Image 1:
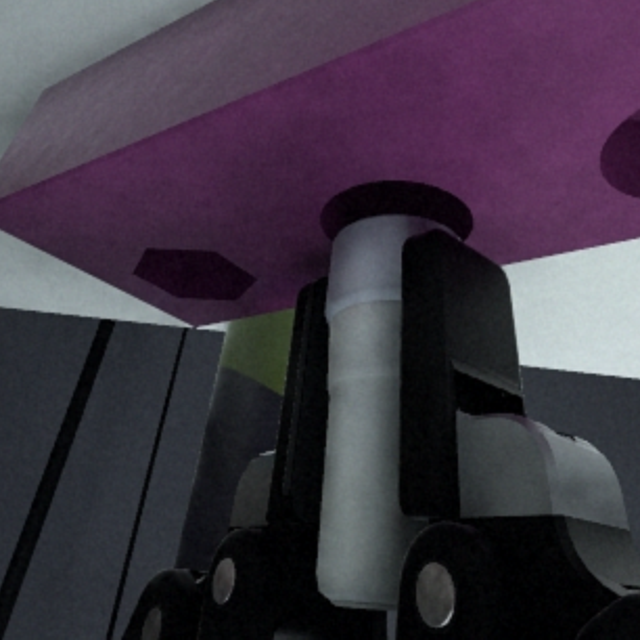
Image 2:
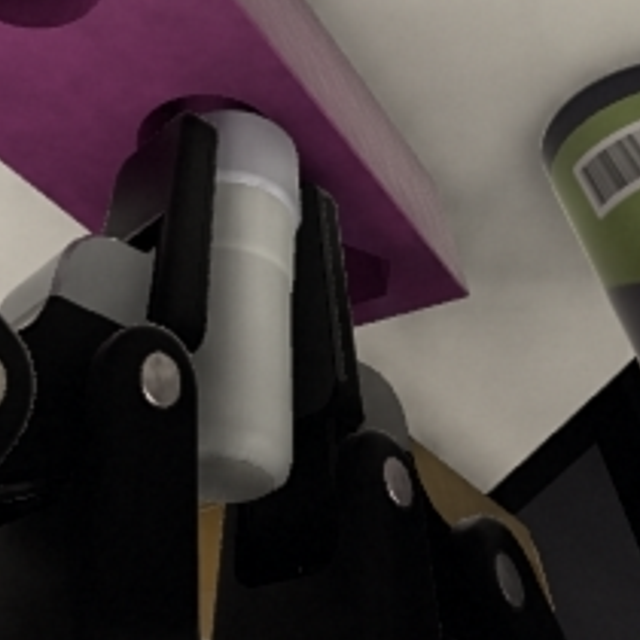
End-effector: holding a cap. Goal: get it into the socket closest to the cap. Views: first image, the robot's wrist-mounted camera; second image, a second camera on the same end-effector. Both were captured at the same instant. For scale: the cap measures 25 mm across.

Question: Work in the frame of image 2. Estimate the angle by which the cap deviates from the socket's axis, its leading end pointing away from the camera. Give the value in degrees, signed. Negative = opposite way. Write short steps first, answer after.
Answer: Leading end at [230, 156]
50 mm back along its center line: [213, 466]
If it were straight, that would be at [215, 464]
The difference has a component of 2.1 px further from the camera
At about 3.06 px/mm, that's 2.1 / 3.06 = 0.7 mm
Its tail end leans asin(0.7 / 50) = 1° that way, so its leading end points nearer to the camera
=> -1

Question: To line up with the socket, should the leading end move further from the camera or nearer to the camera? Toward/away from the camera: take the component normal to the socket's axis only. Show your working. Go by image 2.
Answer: Image 2: leading end at [230, 156], socket at [208, 148]
Image 1: leading end at [398, 249], socket at [396, 225]
Let g be the gap along the axis, d the offset away from image 2's camera, and s the offset to the right in image 2
s ≈ 4.4 mm
In image 2 it looks 0.9 mm out along the axis: 0.74 g + 0.68 d - 0.02 s = 0.9
In image 1 it looks 0.5 mm across the axis (right is positive): -0.99 d - 0.16 s = 0.5
Solving: g = 2.5 mm, d = -1.2 mm
=> Further
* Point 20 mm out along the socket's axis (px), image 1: [394, 331]
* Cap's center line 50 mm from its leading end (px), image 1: [388, 592]
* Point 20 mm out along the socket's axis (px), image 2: [200, 237]
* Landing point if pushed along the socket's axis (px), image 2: [231, 146]
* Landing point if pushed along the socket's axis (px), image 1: [398, 237]

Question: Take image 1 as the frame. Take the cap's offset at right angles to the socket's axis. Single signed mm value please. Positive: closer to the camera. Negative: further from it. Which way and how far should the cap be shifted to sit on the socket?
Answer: 4.5

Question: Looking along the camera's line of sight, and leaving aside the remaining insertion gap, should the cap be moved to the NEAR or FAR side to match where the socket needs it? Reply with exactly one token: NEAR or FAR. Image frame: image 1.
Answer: NEAR
